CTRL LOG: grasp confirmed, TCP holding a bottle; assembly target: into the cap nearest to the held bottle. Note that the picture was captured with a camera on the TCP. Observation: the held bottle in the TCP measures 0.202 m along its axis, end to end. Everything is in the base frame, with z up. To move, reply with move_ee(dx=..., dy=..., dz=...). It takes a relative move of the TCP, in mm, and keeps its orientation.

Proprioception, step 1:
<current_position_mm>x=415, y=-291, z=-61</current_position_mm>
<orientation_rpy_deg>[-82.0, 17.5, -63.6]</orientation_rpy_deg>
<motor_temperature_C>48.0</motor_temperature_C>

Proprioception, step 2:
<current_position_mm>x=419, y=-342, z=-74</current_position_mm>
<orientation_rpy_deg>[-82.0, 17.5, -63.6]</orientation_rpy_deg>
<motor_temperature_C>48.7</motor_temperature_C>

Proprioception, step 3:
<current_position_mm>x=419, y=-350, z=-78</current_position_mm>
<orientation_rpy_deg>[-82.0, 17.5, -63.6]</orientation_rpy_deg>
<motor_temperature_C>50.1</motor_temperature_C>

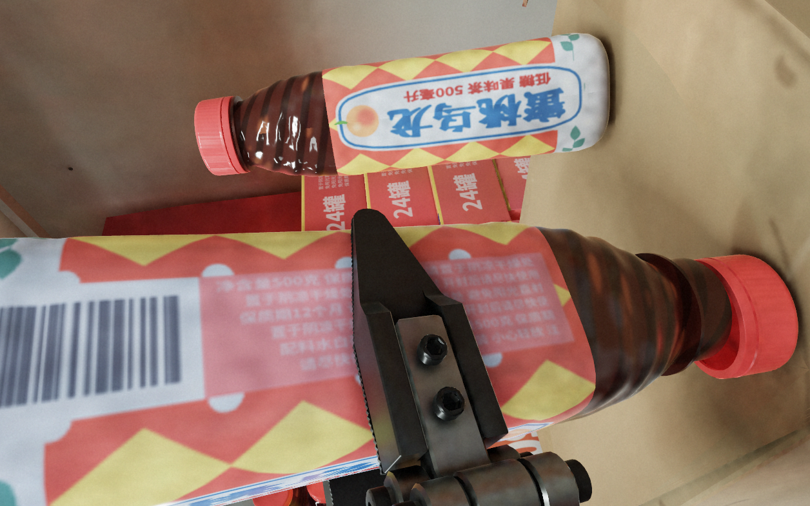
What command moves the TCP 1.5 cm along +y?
move_ee(dx=0, dy=15, dz=0)
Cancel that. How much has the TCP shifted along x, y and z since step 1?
x=4, y=-59, z=-17
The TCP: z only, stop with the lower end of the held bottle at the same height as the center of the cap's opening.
move_ee(dx=0, dy=0, dz=-7)
